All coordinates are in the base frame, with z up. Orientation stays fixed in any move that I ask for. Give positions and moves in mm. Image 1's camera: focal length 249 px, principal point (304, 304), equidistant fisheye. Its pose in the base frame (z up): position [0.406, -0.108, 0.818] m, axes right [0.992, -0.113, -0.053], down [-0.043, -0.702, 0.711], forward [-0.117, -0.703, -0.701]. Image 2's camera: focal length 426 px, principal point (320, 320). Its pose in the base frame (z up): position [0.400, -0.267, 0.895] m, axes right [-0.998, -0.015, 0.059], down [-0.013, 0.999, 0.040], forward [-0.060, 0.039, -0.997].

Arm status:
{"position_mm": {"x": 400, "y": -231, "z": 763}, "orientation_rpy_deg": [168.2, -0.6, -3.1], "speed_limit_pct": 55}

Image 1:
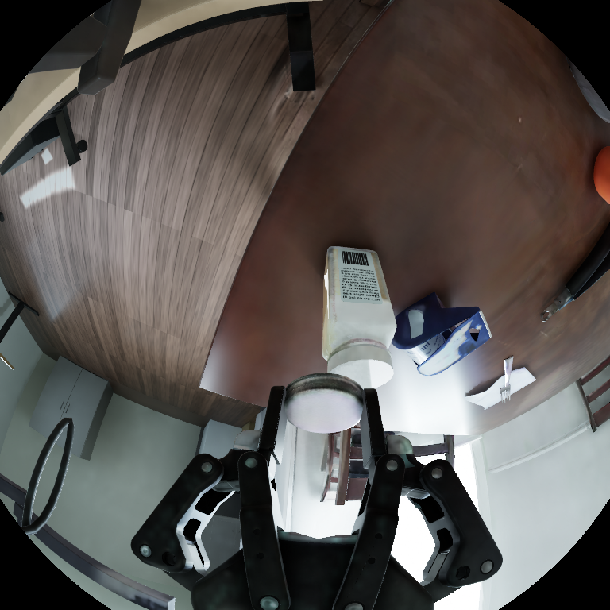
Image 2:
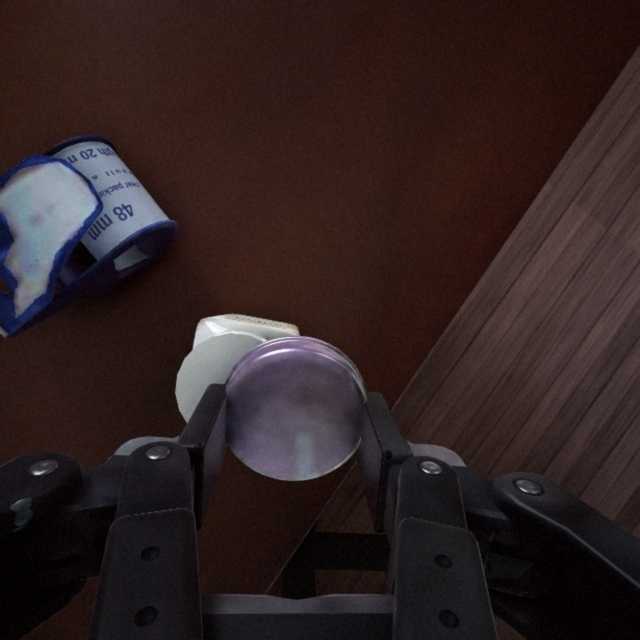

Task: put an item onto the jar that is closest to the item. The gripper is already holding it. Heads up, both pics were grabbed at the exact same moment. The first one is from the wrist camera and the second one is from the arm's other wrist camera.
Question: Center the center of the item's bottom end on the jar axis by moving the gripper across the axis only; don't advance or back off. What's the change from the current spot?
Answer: {"x": 21, "y": -1, "z": 0}
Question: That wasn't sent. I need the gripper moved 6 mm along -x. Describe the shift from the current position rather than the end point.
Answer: {"x": -6, "y": 0, "z": 0}
